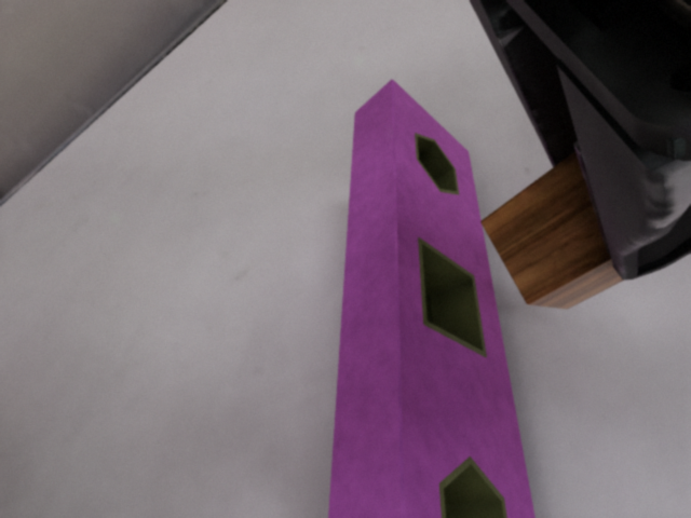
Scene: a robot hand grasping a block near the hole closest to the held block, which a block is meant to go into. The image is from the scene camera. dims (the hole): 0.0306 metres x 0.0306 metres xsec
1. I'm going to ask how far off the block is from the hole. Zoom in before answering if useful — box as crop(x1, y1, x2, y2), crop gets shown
crop(420, 160, 680, 420)
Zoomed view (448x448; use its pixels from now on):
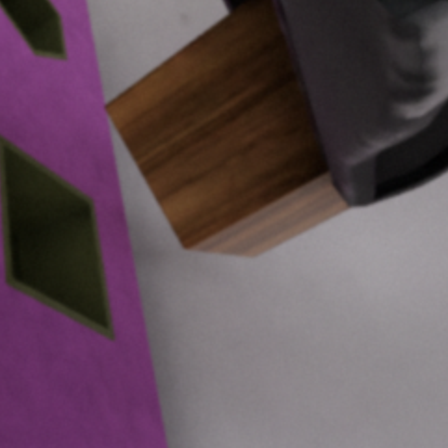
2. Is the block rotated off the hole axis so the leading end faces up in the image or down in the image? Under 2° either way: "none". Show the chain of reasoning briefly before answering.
Leading end at [178, 184]
20 mm back along its center line: [283, 120]
If it were straight, that would be at [293, 136]
The difference has a component of 18.9 px up in the image
At about 6.19 px/mm, that's 18.9 / 6.19 = 3.1 mm
Its back end leans asin(3.1 / 20) = 9° that way, so its leading end points down in the image
=> Down
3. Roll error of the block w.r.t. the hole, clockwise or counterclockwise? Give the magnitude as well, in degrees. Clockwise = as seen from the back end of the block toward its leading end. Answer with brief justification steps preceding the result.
Across its leading end, its midline runs from [141, 120] to [220, 255]
Matched to the hole, that would run from [154, 127] to [206, 250]
So it's rolled about 19° counterclockwise
=> Counterclockwise, 19°
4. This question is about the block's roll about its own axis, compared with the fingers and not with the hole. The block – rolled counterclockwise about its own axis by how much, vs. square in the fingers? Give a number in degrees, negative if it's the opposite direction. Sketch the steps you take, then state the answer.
Across its leading end, its midline runs from [141, 120] to [220, 255]
Square in the fingers, that would run from [148, 123] to [214, 253]
So it's rolled about 10° counterclockwise
=> 10
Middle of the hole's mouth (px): [55, 236]
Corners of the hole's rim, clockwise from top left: [3, 144], [89, 203], [108, 329], [12, 277]
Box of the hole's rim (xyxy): [3, 144, 108, 329]
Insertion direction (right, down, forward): [-0.67, 0.40, 0.62]
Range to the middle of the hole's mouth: 15.1 cm
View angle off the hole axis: 62°
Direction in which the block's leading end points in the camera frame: [-0.62, 0.54, 0.57]
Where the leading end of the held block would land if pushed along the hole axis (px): [56, 235]
